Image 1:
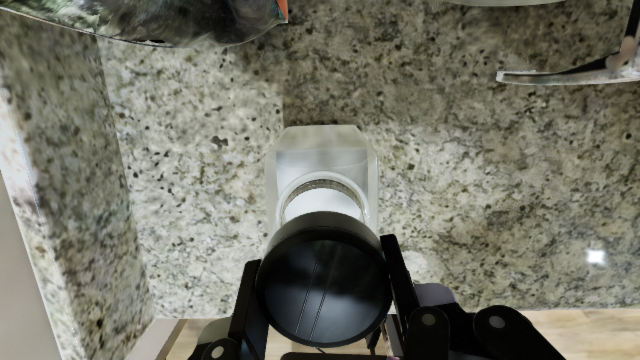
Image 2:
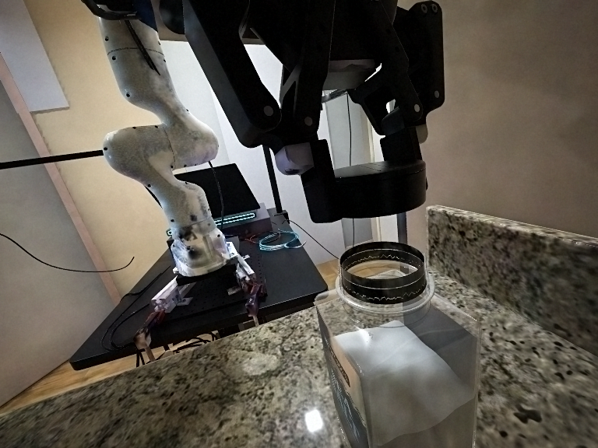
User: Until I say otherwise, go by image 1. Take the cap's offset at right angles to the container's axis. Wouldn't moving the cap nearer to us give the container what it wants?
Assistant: Yes

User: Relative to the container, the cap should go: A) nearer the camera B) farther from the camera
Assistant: A
